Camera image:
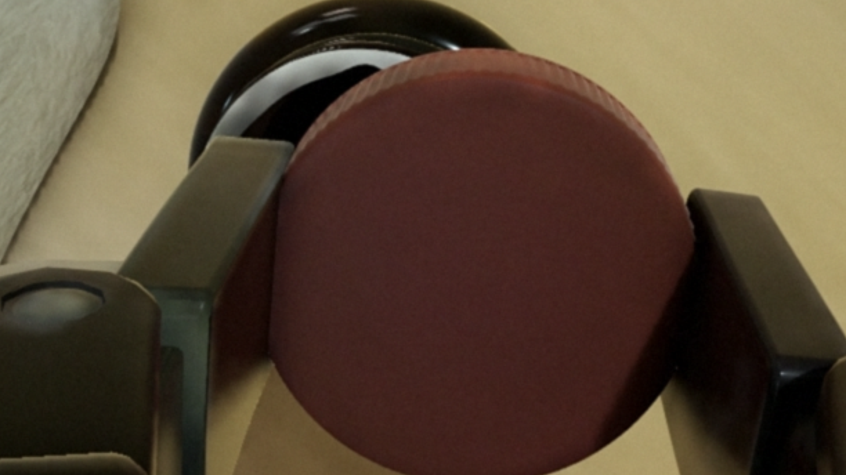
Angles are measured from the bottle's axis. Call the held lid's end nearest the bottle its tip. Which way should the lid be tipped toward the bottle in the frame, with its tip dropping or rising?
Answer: dropping
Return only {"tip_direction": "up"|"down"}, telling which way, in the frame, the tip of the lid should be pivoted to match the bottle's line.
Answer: {"tip_direction": "down"}
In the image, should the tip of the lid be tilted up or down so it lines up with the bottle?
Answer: down
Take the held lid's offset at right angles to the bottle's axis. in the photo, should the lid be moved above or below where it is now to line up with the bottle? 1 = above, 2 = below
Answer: 1
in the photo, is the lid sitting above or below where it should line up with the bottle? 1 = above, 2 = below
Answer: 2
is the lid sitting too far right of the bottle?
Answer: yes
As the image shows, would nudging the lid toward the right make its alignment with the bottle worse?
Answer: Yes
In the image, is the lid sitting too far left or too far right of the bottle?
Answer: Right
